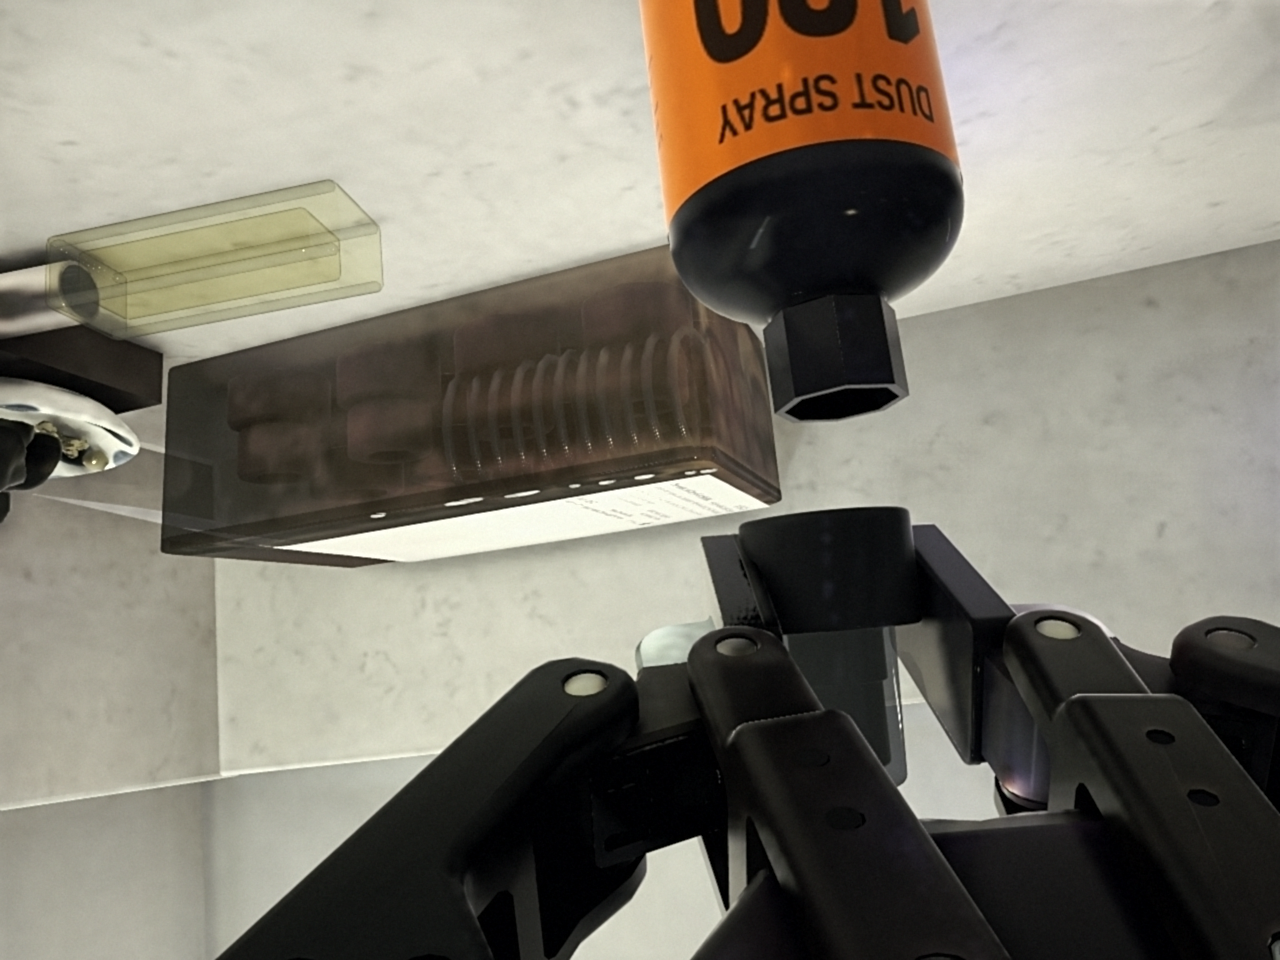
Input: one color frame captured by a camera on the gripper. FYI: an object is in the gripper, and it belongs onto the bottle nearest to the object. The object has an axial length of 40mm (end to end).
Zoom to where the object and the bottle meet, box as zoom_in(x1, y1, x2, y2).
zoom_in(590, 250, 1080, 740)
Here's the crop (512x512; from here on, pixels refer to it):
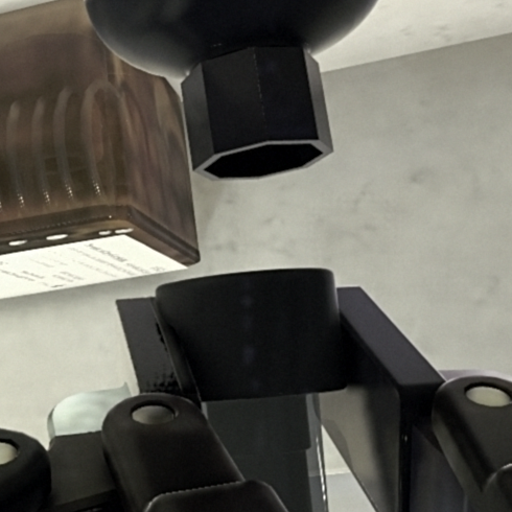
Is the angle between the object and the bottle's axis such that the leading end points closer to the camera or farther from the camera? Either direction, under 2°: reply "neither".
Closer
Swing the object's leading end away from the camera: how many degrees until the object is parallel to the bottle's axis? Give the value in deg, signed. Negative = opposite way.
4
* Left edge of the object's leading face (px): (154, 287)
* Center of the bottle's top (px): (262, 161)
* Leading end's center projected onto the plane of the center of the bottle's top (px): (226, 167)
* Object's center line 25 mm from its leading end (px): (261, 451)
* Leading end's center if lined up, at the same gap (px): (279, 273)
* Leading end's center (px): (242, 278)
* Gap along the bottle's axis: 17.1 mm
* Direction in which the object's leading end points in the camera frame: [-0.08, -0.99, 0.13]
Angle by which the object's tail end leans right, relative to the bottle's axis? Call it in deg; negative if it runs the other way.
-2
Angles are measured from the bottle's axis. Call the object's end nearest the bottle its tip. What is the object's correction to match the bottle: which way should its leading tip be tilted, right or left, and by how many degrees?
Left, 2 degrees
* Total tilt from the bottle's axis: 5°
